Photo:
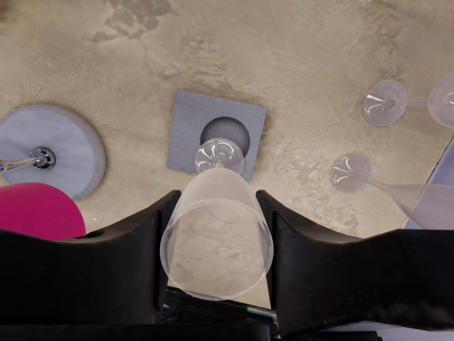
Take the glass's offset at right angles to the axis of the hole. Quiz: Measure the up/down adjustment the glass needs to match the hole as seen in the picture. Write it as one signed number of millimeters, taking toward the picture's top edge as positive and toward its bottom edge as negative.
+27.8 mm

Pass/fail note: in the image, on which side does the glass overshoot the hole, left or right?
Left

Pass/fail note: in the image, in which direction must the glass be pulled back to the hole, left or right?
Right

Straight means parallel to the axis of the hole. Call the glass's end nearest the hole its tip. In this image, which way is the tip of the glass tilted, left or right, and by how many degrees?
Right, 2 degrees

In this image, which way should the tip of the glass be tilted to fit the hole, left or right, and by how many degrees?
Left, 2 degrees

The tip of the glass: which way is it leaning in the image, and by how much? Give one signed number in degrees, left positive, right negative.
-2°
